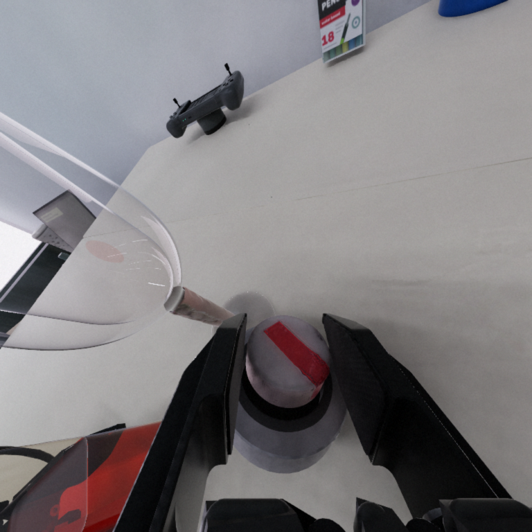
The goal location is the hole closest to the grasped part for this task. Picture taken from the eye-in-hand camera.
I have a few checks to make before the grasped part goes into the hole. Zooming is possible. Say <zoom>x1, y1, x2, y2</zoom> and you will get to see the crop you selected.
<zoom>240, 300, 390, 450</zoom>
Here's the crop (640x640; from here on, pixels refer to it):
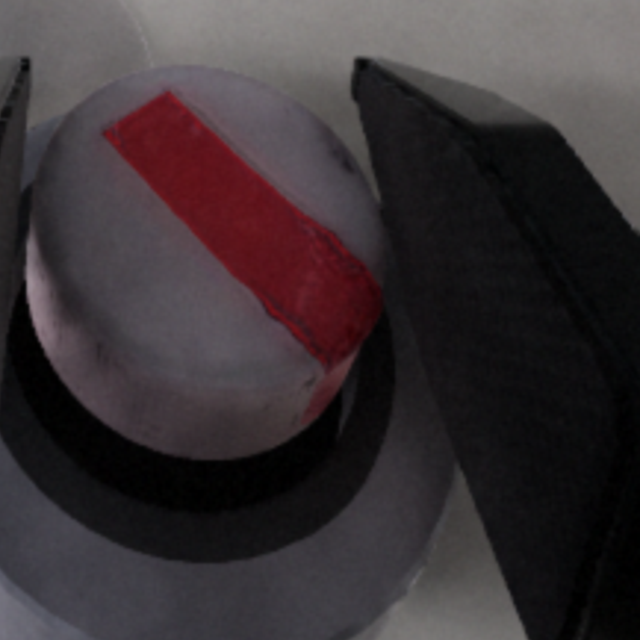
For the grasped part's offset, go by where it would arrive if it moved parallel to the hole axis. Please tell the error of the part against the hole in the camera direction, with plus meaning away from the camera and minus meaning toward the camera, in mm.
+1.8 mm
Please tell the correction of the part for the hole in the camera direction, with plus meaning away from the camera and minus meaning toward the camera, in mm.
-1.8 mm
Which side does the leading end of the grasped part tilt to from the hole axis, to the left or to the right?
Left
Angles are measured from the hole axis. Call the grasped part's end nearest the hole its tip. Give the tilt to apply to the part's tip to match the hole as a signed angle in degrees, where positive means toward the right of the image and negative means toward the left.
+1.9°
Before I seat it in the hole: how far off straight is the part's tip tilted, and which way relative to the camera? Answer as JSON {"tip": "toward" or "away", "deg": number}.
{"tip": "away", "deg": 3.3}
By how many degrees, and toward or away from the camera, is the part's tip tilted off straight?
3.3 degrees, away from the camera.
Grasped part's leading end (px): (190, 267)
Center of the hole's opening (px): (182, 302)
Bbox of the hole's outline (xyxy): [6, 156, 359, 511]
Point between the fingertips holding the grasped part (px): (192, 76)
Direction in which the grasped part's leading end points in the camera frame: [-0.08, 0.82, 0.57]
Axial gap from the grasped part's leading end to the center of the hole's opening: 0.0046 m
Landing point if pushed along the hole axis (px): (186, 289)
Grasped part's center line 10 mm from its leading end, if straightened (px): (201, 214)
